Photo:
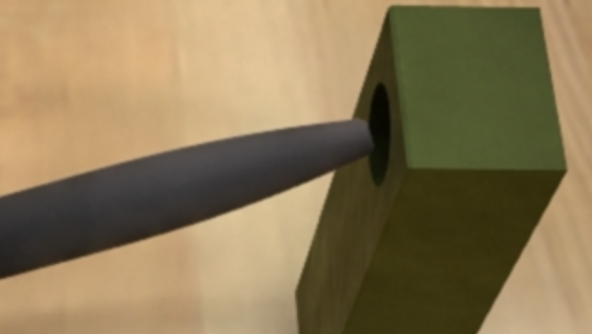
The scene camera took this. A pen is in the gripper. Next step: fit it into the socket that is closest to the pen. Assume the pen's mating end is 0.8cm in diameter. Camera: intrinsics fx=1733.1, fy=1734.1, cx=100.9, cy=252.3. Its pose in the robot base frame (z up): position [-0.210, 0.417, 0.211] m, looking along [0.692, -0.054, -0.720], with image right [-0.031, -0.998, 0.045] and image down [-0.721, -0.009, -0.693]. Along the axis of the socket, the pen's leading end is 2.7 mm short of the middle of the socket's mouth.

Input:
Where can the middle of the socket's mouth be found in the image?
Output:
x=379, y=134

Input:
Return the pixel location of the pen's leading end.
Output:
x=370, y=134

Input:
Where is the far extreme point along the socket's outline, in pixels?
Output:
x=368, y=134

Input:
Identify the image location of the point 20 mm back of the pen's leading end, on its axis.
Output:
x=212, y=180

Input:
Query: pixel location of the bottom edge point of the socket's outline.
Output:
x=377, y=187

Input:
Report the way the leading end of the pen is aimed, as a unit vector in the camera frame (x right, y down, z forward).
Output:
[0.95, -0.27, -0.15]

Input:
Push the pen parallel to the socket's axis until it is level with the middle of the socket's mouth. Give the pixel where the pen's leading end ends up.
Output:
x=393, y=135

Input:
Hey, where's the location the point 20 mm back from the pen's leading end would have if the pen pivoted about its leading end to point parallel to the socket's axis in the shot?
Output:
x=206, y=132

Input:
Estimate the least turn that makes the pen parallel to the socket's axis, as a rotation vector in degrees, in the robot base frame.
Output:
[20, 0, -4]

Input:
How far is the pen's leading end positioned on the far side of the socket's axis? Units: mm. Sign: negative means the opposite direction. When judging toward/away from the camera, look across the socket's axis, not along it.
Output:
-7.9

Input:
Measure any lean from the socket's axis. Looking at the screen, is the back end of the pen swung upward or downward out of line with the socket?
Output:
downward

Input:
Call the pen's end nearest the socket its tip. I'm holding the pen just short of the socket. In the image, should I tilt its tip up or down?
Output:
Down

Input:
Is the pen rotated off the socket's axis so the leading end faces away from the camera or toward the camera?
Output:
toward

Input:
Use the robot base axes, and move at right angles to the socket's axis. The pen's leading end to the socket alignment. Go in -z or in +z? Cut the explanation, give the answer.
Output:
-z

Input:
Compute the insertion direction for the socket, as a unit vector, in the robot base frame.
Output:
[0.00, -1.00, 0.00]
